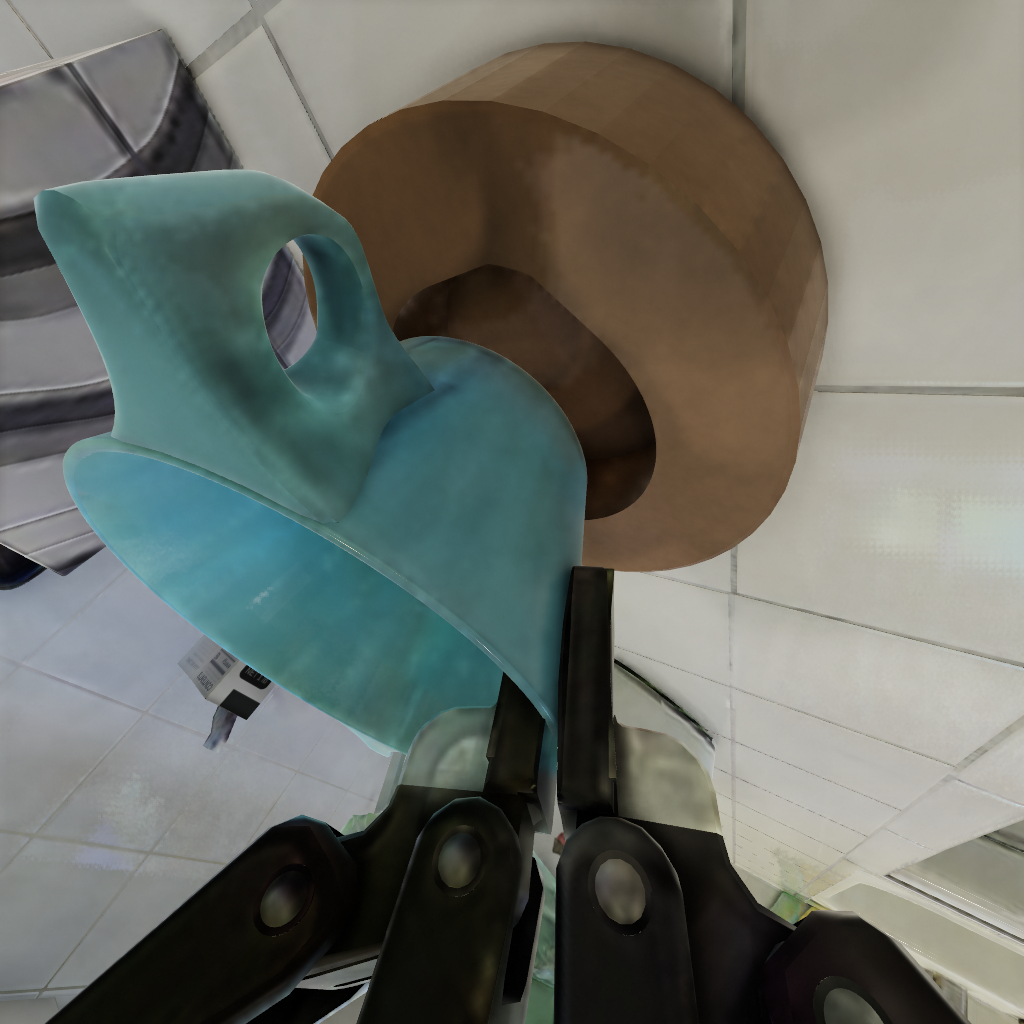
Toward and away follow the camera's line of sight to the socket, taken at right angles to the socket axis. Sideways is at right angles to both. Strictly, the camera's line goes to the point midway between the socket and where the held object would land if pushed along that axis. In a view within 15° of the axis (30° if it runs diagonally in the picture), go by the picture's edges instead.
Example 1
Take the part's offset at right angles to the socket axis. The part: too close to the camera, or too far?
Too far
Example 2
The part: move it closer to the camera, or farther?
Closer
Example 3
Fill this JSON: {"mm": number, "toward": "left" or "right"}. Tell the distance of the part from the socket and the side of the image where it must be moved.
{"mm": 4.4, "toward": "right"}
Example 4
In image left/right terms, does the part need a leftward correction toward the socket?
No
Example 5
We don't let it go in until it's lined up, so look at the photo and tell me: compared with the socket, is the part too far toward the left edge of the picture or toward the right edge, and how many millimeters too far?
Toward the left edge, 4.4 mm
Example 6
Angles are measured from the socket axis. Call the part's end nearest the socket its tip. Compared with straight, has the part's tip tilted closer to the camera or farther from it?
Farther from the camera.
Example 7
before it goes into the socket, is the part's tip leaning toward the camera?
no
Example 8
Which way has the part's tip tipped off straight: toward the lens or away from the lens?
Away from the lens, by 11°.
